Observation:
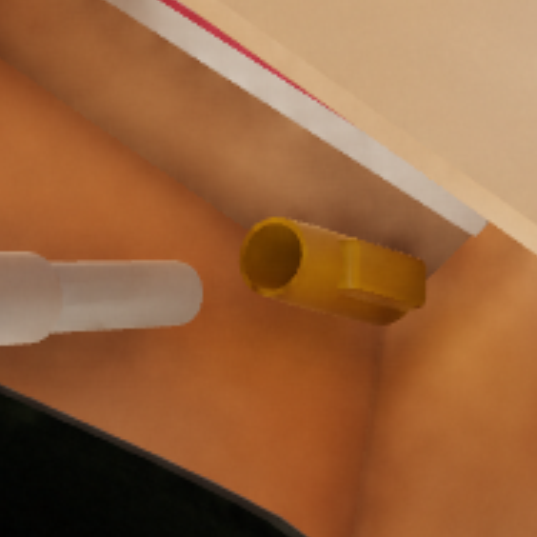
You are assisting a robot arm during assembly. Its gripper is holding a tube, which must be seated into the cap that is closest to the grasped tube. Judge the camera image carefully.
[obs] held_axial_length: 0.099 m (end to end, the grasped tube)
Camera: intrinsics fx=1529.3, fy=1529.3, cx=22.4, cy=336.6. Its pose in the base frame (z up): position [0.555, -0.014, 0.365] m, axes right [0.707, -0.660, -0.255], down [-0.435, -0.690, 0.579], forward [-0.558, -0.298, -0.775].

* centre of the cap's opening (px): (272, 256)
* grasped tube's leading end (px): (176, 293)
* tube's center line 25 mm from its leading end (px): (34, 297)
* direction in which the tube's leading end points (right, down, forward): [0.68, -0.04, 0.74]
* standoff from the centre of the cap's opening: 12.5 mm
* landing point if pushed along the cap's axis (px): (235, 306)
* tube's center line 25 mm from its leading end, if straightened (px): (39, 261)
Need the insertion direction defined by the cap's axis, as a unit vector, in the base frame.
[0.00, -0.73, -0.68]
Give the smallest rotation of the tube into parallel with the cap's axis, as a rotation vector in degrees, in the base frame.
[-7, 3, -4]
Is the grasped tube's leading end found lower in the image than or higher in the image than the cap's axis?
lower
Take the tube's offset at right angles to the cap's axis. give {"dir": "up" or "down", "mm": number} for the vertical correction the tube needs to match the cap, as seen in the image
{"dir": "up", "mm": 7.1}
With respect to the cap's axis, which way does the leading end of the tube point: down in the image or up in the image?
up
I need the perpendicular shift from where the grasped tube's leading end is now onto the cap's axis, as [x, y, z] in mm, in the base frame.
[7.1, 2.3, -2.4]
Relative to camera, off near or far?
Far
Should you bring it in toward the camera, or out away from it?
In toward the camera
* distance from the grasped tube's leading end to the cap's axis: 7.9 mm
